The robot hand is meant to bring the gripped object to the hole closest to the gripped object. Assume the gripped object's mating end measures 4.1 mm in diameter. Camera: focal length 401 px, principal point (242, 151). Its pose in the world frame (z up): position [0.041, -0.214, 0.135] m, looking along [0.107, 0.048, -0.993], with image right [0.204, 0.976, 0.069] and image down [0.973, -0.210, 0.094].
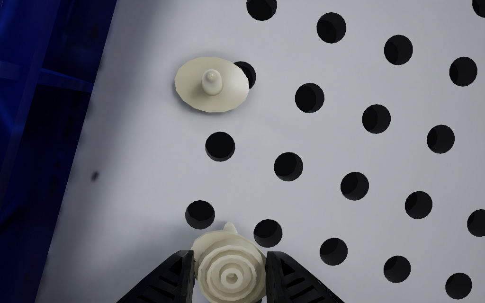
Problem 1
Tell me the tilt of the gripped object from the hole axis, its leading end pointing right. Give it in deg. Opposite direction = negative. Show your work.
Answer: Leading end at (228, 221)
30 mm back along its center line: (230, 262)
If it were straight, that would be at (233, 252)
The difference has a component of 2.1 px left
At about 3.77 px/mm, that's 2.1 / 3.77 = 0.6 mm
Its back end leans asin(0.6 / 30) = 1° that way, so its leading end points right
So: 1
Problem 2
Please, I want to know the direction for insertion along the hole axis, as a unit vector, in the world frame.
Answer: [0.00, 0.00, -1.00]
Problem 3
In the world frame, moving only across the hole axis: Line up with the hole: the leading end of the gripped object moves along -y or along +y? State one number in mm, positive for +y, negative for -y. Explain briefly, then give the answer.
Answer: Move right ≈ -9.8 mm, along [0.20, 0.98, 0.00]
Move down in the image ≈ -1.9 mm, along [0.98, -0.20, 0.00]
y: -9.8 × 0.98 + -1.9 × -0.2 = -9.2 mm
So: -9.2
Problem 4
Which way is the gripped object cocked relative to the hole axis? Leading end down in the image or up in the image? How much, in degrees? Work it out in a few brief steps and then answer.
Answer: Leading end at (228, 221)
30 mm back along its center line: (230, 262)
If it were straight, that would be at (233, 252)
The difference has a component of 10.2 px down in the image
At about 3.66 px/mm, that's 10.2 / 3.66 = 2.8 mm
Its back end leans asin(2.8 / 30) = 5° that way, so its leading end points up in the image
So: up, 5°
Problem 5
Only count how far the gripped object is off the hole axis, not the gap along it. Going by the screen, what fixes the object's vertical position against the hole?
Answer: Bring it higher
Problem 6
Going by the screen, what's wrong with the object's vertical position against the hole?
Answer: It's low
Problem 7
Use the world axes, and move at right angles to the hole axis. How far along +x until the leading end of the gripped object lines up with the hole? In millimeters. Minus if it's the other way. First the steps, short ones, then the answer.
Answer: Move right ≈ -9.8 mm, along [0.20, 0.98, 0.00]
Move down in the image ≈ -1.9 mm, along [0.98, -0.20, 0.00]
x: -9.8 × 0.2 + -1.9 × 0.98 = -3.8 mm
So: -3.8
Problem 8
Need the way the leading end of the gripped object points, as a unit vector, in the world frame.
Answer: [-0.09, 0.04, -1.00]
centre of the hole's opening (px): (200, 214)
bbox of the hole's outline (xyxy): [185, 200, 215, 229]
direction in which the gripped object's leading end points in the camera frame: [-0.05, -0.19, 0.98]
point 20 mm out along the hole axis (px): (197, 232)
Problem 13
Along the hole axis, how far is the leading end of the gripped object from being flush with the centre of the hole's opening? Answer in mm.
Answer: Unclear when looking along the axis: roughly 0 to 12 mm. A side view would help.
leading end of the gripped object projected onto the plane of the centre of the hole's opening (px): (228, 219)
